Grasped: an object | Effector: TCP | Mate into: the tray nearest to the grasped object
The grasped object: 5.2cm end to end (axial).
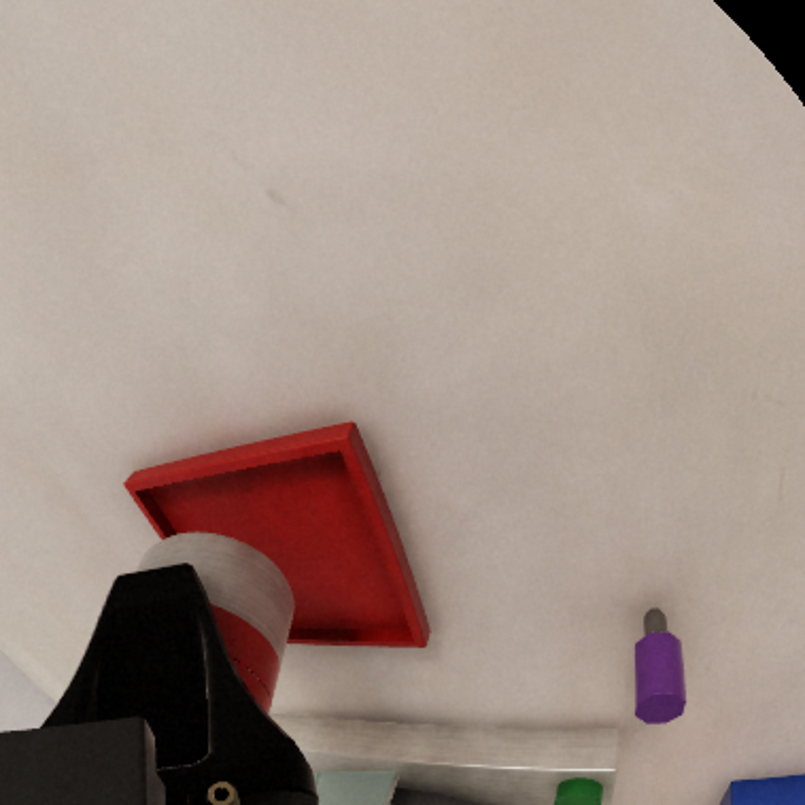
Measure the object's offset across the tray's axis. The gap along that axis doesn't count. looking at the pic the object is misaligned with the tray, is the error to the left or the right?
to the left
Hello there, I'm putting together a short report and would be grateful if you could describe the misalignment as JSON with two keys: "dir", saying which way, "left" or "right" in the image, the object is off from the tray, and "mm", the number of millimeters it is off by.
{"dir": "left", "mm": 14.0}
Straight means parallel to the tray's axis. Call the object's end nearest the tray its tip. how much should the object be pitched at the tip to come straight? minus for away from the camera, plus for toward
+5°
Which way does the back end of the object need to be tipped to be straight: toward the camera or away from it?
The back end needs to be tipped away from the camera.
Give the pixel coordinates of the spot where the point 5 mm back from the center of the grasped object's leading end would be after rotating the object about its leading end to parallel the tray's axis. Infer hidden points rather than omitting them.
(209, 599)
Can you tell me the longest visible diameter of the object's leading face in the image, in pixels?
156
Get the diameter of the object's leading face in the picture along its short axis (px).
97
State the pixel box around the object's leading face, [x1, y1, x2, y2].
[143, 530, 293, 635]
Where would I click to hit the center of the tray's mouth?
(275, 566)
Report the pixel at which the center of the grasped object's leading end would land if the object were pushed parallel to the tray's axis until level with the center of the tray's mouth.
(243, 541)
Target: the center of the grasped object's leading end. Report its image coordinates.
(216, 588)
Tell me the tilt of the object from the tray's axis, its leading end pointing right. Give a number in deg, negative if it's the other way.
-9
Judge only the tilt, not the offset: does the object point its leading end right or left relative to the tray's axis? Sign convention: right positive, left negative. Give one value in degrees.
-9
